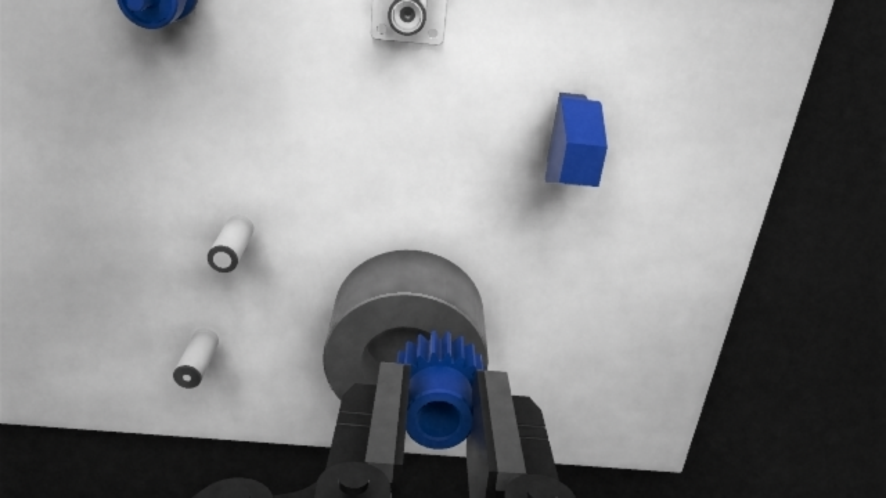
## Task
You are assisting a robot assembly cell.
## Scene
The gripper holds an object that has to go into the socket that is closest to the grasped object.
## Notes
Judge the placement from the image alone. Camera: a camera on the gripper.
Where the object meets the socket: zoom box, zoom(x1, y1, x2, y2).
zoom(340, 238, 600, 498)
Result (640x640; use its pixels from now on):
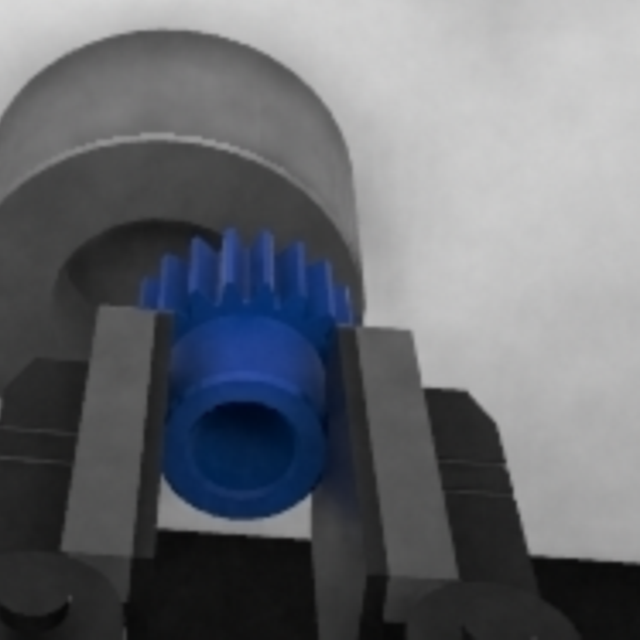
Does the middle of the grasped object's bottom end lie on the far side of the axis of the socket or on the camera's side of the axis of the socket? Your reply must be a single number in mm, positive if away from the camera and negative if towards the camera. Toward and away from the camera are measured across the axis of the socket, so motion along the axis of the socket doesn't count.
-7.7
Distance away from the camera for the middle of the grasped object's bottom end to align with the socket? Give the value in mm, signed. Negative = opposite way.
7.7
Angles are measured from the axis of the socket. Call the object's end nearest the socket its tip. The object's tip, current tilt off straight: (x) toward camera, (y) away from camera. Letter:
y
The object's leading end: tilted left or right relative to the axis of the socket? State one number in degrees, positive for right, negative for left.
0
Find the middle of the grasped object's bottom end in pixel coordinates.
[242, 329]
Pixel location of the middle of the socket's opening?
[161, 311]
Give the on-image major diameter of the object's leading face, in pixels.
227
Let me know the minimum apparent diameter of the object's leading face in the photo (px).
196
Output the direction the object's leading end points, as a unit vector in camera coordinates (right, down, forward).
[-0.01, -0.36, 0.93]
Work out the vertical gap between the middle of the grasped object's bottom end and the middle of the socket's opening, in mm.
13.1
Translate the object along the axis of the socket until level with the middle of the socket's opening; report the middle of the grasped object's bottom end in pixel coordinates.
[243, 255]
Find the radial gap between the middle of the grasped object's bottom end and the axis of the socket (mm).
11.4
